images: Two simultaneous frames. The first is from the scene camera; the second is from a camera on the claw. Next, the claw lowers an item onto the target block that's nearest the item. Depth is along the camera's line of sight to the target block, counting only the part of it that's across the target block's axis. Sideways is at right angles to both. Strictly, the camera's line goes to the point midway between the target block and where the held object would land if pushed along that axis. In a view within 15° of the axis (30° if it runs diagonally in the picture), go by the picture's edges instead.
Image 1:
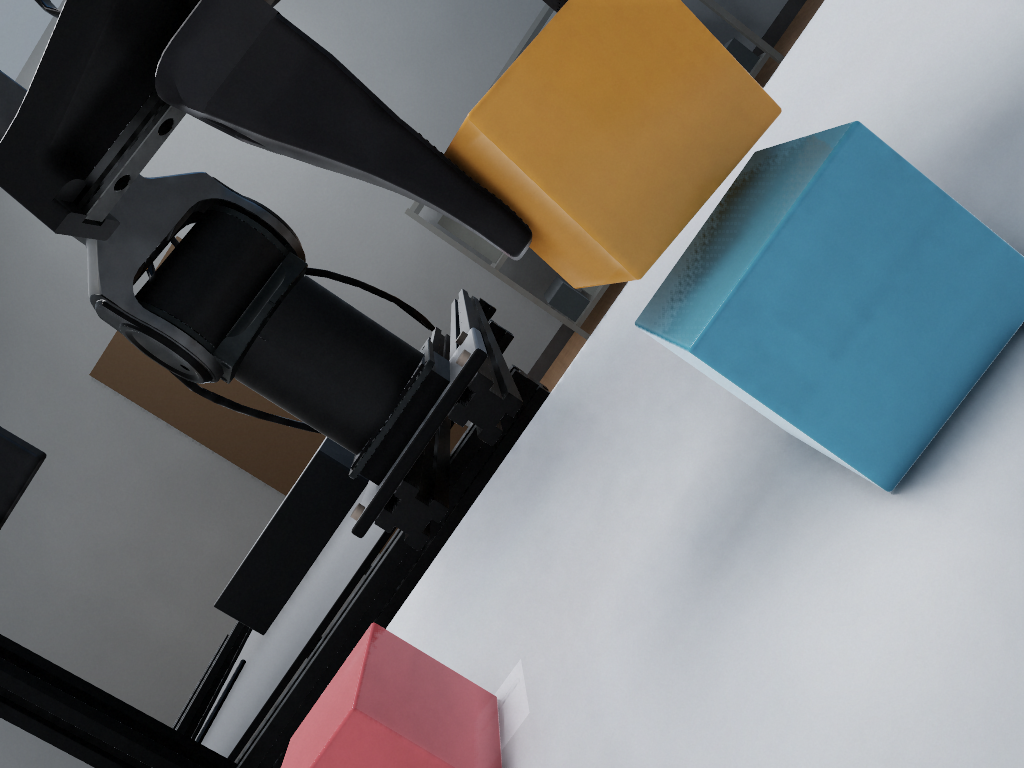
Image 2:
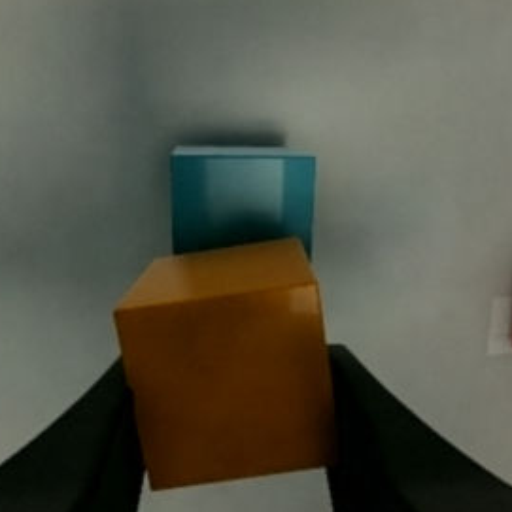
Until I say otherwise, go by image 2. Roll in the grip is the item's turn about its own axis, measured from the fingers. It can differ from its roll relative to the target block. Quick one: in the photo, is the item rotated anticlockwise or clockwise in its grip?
It's rotated anticlockwise in its grip.

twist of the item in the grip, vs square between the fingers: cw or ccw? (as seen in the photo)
ccw

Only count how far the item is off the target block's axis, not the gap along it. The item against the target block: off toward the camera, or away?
away

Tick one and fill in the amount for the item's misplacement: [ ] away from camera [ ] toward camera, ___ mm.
Away from camera, 22 mm

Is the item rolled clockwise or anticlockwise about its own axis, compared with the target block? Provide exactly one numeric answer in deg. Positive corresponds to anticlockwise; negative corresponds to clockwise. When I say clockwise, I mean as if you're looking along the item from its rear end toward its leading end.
9

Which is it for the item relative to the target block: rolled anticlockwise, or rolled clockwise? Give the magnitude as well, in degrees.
anticlockwise, 9 degrees

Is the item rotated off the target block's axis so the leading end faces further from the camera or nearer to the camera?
further

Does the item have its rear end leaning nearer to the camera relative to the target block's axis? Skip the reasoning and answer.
yes
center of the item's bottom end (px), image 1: [668, 210]
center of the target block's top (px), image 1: [725, 236]
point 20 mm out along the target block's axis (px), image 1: [631, 166]
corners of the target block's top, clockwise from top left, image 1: [755, 147], [858, 116], [687, 352], [629, 323]
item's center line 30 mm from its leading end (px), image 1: [558, 100]
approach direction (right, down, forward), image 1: [0.82, 0.55, 0.16]
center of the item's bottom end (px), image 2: [237, 315]
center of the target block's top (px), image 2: [244, 227]
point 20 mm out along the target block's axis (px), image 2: [253, 245]
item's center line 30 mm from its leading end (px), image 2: [232, 367]
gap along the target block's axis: 6 mm
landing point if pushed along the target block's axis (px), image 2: [235, 307]
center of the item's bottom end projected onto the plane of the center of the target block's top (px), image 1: [692, 227]

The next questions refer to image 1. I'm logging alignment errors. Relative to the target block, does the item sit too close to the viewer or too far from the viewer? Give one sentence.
It sits too far from the viewer.

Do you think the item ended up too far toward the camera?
No
